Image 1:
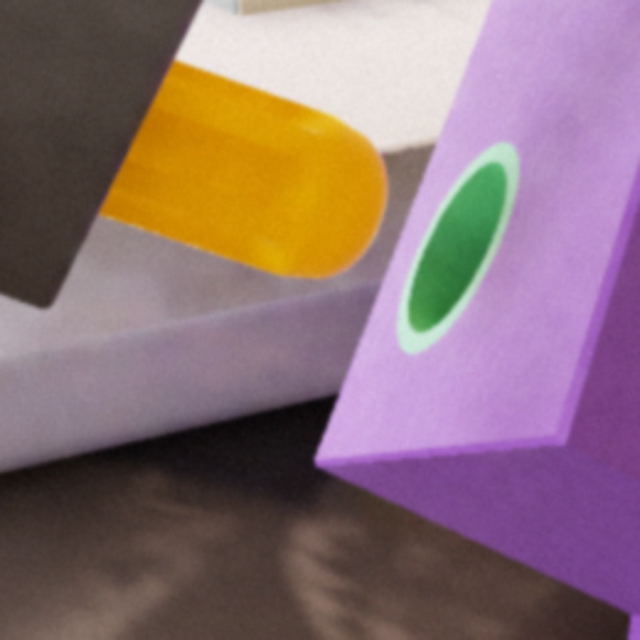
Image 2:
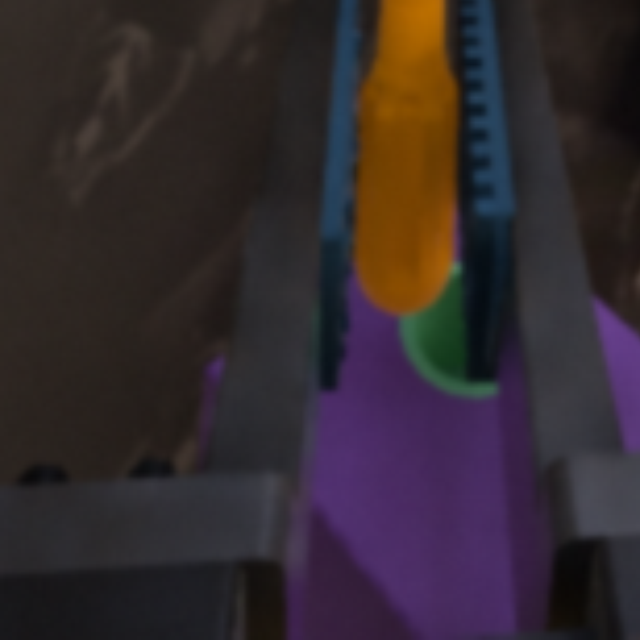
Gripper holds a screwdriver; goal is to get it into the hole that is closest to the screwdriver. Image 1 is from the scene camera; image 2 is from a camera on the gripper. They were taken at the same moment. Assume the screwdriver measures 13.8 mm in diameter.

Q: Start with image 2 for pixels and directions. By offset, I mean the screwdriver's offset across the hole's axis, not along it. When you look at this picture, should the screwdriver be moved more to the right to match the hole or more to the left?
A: right
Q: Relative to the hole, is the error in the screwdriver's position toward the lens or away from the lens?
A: Toward the lens
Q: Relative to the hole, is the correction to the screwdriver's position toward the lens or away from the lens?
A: Away from the lens
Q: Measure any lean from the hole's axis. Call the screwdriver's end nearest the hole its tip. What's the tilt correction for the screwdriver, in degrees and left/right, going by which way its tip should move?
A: 6° left
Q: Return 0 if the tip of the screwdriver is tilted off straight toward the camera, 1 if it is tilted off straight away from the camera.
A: 0
